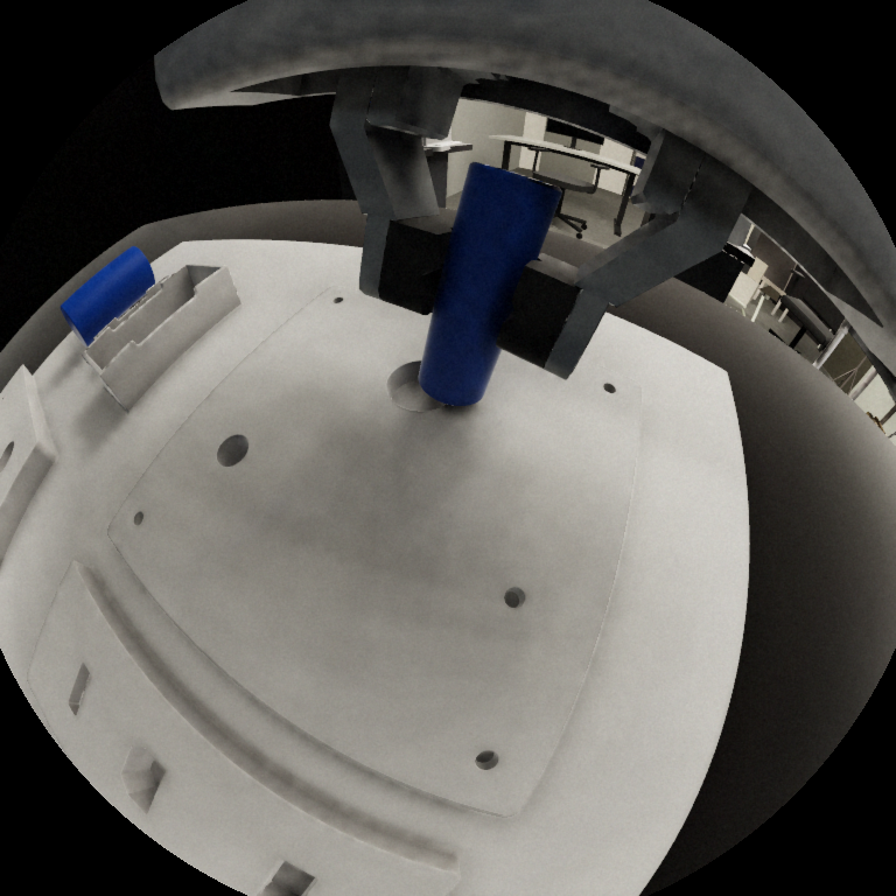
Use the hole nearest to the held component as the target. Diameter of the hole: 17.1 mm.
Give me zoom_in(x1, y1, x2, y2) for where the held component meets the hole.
zoom_in(260, 110, 680, 530)
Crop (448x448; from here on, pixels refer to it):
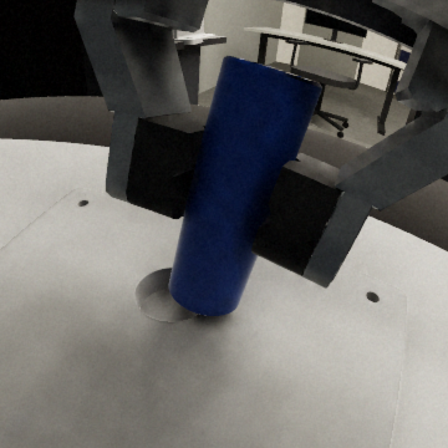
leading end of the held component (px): (204, 292)
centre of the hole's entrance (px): (172, 292)
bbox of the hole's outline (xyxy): [135, 267, 209, 321]
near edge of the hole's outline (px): (170, 321)
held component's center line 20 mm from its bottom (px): (228, 214)
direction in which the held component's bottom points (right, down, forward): [-0.22, 0.62, 0.75]
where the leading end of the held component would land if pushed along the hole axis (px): (203, 298)
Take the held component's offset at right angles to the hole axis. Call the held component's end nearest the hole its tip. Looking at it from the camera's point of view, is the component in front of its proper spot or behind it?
front
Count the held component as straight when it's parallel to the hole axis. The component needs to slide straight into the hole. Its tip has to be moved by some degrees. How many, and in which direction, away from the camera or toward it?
6 degrees, away from the camera.
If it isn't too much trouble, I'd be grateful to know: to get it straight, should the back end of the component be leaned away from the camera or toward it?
Toward
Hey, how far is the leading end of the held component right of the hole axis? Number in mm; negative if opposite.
+7.2
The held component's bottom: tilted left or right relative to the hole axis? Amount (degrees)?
10° left
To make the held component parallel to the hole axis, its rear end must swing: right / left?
left
